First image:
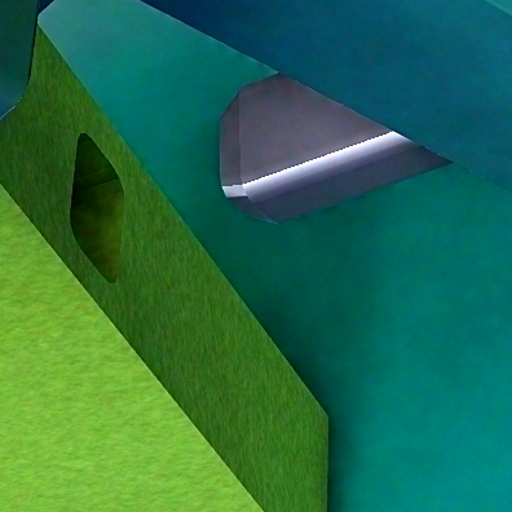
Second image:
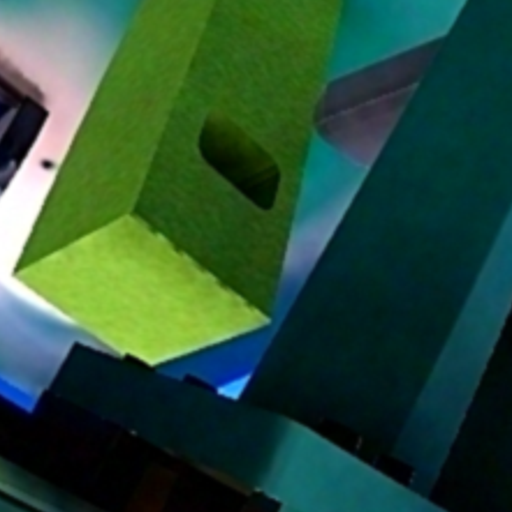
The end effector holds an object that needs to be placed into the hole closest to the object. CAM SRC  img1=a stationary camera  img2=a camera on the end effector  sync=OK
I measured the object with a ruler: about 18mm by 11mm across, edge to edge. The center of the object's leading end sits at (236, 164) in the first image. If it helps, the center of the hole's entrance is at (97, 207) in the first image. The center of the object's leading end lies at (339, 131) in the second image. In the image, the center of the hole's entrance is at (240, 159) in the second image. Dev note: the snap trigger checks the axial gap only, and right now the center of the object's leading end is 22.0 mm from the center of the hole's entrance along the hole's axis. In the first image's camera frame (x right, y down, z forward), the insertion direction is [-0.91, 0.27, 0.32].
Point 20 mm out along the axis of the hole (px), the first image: (231, 164)
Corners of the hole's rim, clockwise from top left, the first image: (79, 122), (126, 184), (116, 294), (67, 232)
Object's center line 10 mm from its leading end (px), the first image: (302, 140)
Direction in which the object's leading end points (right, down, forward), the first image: [-0.87, 0.28, 0.41]
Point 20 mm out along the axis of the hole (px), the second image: (322, 117)
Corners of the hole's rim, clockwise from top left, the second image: (211, 101), (283, 166), (270, 217), (193, 151)
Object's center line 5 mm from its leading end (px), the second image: (363, 123)
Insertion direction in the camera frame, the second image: [-0.78, 0.39, 0.49]
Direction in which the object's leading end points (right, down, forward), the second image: [-0.79, 0.29, 0.53]
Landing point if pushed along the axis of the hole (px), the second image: (248, 177)
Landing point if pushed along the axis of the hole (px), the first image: (87, 211)

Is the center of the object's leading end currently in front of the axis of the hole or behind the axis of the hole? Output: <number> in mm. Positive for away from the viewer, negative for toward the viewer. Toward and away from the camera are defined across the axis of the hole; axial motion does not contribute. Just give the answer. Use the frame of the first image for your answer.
-4

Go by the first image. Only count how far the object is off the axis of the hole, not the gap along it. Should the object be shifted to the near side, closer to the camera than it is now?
No

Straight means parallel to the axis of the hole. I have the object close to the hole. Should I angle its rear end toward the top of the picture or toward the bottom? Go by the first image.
Bottom

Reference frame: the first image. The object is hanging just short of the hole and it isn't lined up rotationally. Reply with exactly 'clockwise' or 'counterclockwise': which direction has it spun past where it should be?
counterclockwise

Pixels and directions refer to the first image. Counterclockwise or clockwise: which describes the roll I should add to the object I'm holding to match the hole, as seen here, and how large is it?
Clockwise, 10°.

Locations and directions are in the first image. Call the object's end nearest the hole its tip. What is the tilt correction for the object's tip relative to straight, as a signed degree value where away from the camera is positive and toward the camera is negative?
-6°
